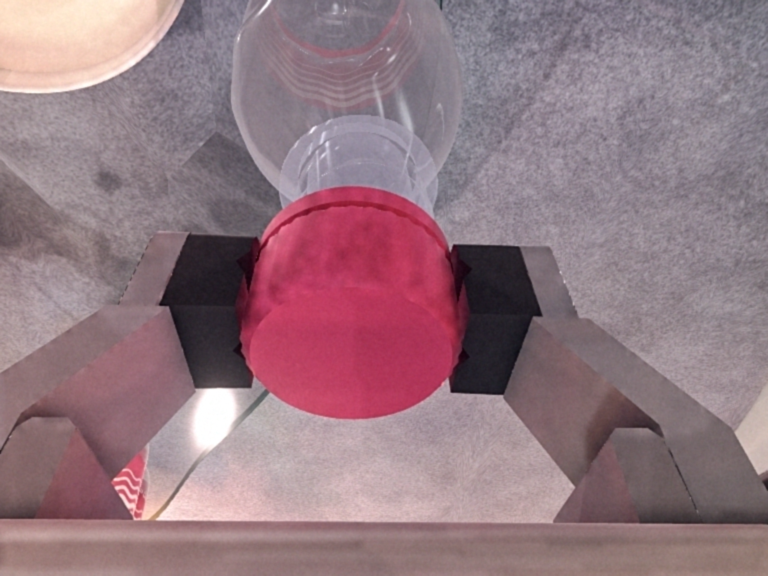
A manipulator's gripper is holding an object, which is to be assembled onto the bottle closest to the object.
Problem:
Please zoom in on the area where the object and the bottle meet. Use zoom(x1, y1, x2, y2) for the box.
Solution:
zoom(120, 120, 470, 470)
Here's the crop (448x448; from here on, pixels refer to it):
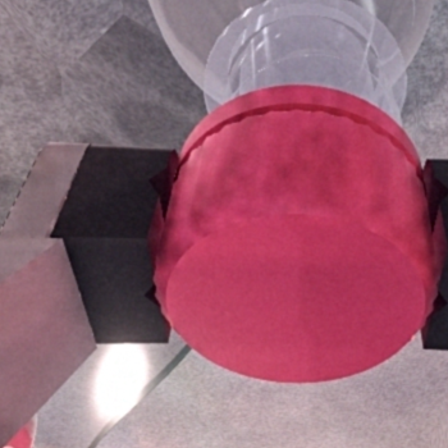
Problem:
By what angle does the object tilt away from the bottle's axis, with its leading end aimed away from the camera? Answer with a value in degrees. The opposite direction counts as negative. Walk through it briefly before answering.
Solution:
If it were straight, the object would be seen about 41° from end-on
It's seen about 40° from end-on
Its rear end leans 41 - 40 = 1° closer to the camera, so its leading end points farther from the camera
So: 1
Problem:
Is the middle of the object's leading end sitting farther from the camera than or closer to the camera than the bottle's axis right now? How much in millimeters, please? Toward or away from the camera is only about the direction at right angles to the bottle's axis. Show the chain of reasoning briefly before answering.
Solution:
Leading end at (300, 191), bottle at (313, 159)
Gap along the axis ≈ 11.8 mm
Pushed straight on, it lands at (296, 135)
Its miss has a component of 24.7 px closer to the camera
Scale that way ≈ 5.62 px/mm
Offset = 24.7 / 5.62 = 4.4 mm
So: 4.4 mm closer
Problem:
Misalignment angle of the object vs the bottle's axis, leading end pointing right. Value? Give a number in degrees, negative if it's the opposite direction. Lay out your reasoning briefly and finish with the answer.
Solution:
Leading end at (300, 191)
10 mm back along its center line: (298, 247)
If it were straight, that would be at (305, 248)
The difference has a component of 6.6 px left
At about 8.66 px/mm, that's 6.6 / 8.66 = 0.8 mm
Its rear end leans asin(0.8 / 10) = 5° that way, so its leading end points right
So: 5
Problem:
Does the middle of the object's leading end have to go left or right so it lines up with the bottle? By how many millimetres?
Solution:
2.2 mm right
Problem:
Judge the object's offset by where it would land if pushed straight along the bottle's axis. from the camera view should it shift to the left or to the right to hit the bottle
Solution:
to the right
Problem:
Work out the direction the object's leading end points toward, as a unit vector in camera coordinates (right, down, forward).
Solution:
[-0.02, -0.67, 0.74]
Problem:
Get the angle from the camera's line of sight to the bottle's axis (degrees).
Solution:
39
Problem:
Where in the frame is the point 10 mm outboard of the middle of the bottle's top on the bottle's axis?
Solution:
(319, 205)
